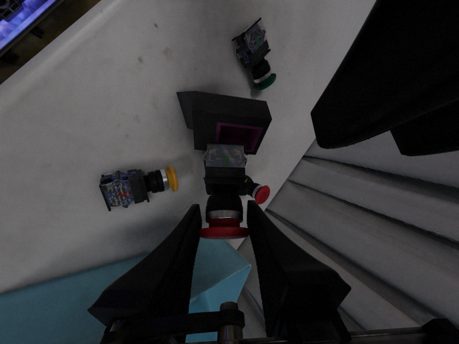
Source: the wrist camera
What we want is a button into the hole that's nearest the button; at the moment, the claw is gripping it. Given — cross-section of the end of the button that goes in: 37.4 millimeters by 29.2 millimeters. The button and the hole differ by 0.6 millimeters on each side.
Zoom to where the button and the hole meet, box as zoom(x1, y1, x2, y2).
zoom(140, 90, 310, 260)
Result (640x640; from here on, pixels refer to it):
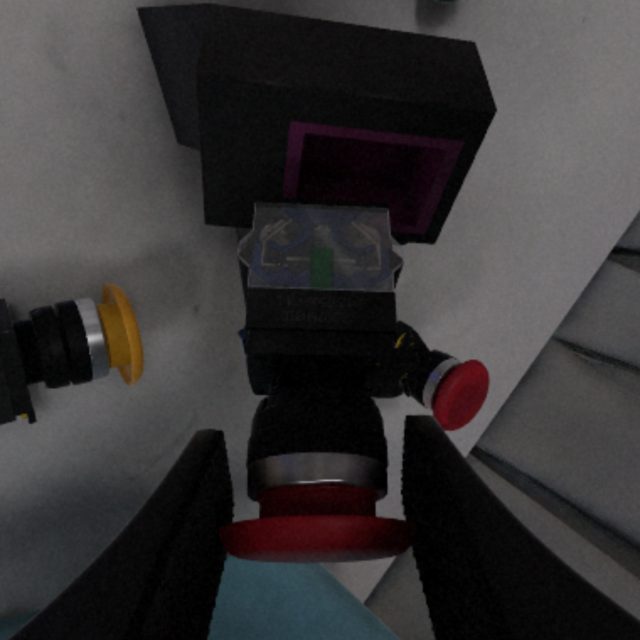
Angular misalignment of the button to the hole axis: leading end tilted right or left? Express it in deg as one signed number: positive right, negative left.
2
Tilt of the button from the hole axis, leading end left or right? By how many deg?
Right, 2°
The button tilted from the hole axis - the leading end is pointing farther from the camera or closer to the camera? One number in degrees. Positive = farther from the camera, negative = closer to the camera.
-6
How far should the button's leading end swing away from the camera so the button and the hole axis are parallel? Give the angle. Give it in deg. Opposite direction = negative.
6
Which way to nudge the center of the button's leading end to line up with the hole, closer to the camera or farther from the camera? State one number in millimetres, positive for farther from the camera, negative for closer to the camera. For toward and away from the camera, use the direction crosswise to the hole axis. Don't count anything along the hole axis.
3.0
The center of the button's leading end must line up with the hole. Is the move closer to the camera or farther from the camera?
Farther
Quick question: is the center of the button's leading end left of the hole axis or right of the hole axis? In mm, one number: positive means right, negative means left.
-13.3
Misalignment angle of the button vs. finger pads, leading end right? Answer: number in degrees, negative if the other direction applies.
3
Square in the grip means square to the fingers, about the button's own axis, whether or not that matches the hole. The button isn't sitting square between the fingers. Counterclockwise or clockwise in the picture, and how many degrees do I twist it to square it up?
Counterclockwise, 6°
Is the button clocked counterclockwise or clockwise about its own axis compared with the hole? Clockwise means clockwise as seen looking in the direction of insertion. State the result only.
Counterclockwise
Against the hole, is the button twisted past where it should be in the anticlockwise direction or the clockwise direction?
anticlockwise
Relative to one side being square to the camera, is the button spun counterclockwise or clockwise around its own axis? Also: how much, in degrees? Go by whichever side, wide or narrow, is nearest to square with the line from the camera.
Clockwise, 2°
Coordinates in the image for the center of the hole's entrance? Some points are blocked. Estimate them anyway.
[365, 184]
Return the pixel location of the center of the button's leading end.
[319, 235]
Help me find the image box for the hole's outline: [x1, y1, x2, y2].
[293, 133, 447, 226]
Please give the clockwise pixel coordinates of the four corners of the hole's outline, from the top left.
[304, 133], [447, 149], [415, 226], [293, 215]
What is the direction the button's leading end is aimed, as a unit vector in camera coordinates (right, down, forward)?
[-0.01, -0.88, 0.47]
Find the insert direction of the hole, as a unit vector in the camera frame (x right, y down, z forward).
[-0.03, -0.82, 0.57]
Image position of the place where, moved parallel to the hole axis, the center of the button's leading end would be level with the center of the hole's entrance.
[318, 179]
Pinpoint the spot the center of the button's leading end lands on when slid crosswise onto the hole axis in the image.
[370, 240]
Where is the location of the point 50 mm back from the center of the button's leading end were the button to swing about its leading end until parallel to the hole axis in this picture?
[322, 414]
